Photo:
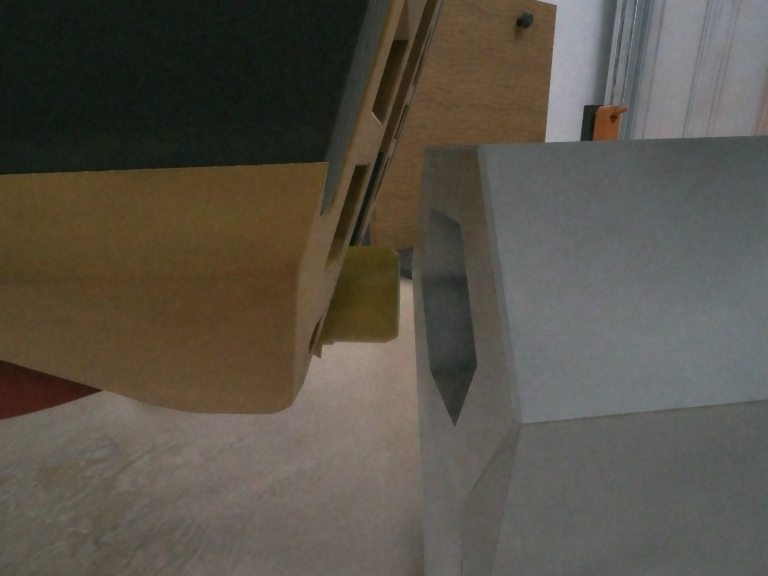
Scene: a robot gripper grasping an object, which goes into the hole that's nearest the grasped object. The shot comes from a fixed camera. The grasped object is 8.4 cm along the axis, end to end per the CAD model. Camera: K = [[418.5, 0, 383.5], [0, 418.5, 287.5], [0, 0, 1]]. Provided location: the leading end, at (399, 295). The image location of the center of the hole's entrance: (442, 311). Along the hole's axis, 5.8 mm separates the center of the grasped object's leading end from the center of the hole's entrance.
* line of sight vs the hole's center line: 77 deg
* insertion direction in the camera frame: [0.99, -0.06, 0.09]
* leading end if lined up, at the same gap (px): (403, 314)
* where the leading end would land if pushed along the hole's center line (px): (435, 292)
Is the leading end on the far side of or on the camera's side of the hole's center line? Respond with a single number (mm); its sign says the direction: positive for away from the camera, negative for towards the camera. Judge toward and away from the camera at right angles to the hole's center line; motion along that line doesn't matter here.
3.6
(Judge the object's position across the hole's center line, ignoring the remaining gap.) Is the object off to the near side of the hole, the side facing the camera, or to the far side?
far
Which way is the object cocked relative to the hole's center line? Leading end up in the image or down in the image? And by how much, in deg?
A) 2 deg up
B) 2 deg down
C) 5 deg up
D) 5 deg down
D
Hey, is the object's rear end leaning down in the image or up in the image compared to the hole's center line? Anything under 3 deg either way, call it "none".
up
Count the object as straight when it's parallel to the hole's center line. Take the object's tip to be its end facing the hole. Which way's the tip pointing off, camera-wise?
Toward the camera.
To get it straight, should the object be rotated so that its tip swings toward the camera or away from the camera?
Away from the camera
